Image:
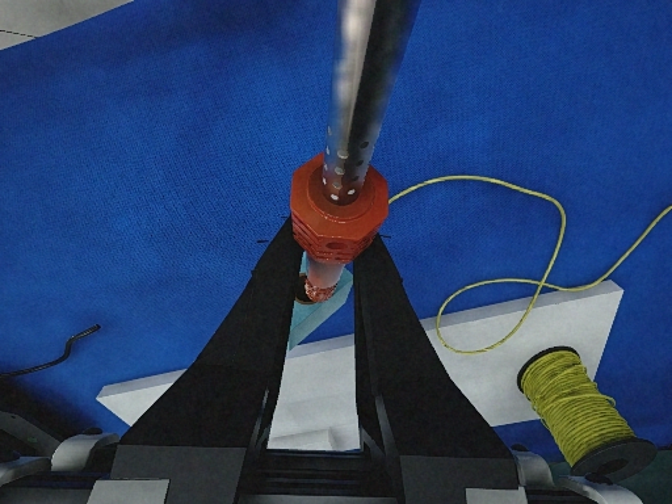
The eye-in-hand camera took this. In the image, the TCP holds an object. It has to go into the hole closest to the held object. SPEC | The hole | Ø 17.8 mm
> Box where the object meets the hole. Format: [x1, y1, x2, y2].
[240, 200, 380, 340]
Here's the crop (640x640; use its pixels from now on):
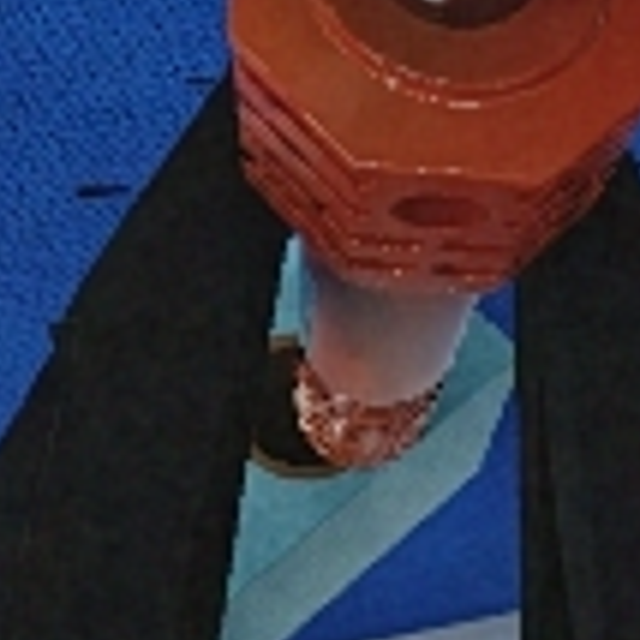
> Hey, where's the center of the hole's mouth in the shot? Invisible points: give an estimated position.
[305, 403]
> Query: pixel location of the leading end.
[362, 406]
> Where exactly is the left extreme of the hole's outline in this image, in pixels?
[238, 394]
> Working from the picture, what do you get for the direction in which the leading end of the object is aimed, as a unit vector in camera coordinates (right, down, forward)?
[-0.10, 0.34, 0.94]
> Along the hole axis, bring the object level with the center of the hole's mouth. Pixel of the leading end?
[360, 416]
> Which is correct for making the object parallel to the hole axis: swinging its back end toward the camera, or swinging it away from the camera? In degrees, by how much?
12 degrees away
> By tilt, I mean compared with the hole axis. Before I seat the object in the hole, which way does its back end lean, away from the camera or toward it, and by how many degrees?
Toward the camera, by 12 degrees.
